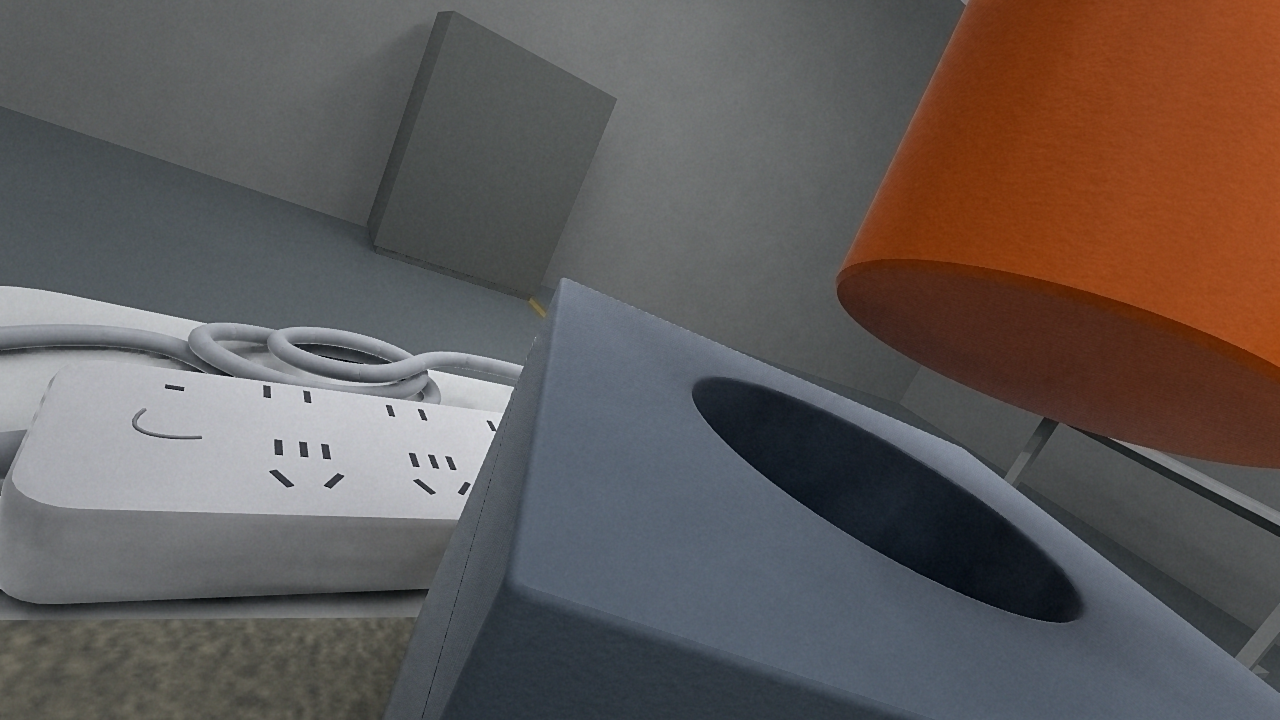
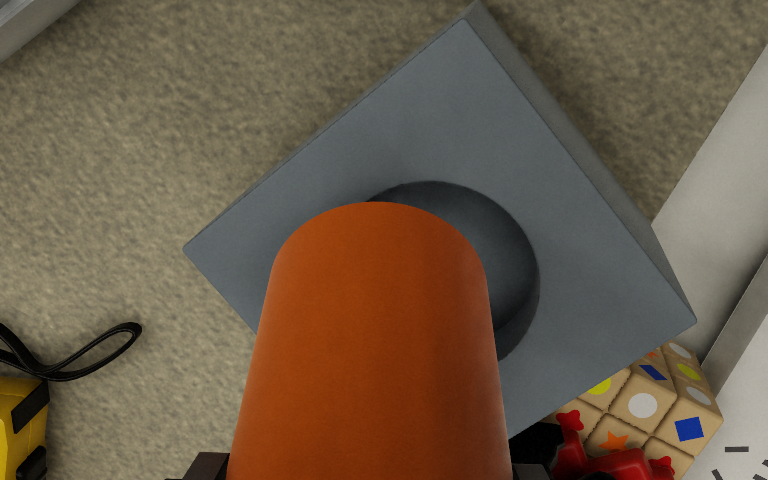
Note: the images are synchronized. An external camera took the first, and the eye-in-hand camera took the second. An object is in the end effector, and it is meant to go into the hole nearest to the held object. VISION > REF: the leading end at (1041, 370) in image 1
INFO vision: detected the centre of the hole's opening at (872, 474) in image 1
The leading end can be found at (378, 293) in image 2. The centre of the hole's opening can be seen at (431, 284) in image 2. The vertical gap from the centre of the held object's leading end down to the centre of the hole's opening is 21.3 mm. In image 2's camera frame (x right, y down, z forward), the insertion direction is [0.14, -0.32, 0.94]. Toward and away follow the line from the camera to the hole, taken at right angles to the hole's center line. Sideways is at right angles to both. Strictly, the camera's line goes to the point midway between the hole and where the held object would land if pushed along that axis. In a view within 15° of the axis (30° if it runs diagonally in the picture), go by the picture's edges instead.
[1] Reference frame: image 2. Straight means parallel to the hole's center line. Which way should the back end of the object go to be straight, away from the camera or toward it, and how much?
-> Toward the camera, 12 degrees.
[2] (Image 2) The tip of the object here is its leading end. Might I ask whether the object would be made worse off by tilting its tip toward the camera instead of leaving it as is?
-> Yes
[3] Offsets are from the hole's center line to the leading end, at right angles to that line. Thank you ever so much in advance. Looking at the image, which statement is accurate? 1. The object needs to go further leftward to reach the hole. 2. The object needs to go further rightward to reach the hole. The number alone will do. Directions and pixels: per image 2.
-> 2
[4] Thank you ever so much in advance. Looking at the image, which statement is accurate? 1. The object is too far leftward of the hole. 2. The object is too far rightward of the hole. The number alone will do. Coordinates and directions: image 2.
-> 1
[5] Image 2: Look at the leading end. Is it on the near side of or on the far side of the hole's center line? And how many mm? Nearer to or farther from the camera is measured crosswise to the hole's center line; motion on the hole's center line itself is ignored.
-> 3 mm to the near side
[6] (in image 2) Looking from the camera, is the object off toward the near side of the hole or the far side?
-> Near side
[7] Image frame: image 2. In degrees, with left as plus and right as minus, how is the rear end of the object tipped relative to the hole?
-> -11°
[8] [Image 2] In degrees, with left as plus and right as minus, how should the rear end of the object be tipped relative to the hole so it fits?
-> +11°
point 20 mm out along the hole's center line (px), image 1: (951, 340)
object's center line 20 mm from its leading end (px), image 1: (1116, 208)
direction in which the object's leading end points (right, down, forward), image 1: [-0.44, 0.90, -0.04]
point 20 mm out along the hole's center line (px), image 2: (423, 317)
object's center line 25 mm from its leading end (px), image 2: (374, 368)
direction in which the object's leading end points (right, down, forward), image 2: [0.02, -0.55, 0.84]
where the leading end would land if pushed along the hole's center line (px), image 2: (390, 260)
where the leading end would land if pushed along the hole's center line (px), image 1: (940, 529)
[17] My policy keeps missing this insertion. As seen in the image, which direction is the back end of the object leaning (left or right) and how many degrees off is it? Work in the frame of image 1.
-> Left, 6 degrees
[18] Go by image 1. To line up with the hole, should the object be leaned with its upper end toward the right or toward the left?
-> Its upper end should be leaned toward the right.
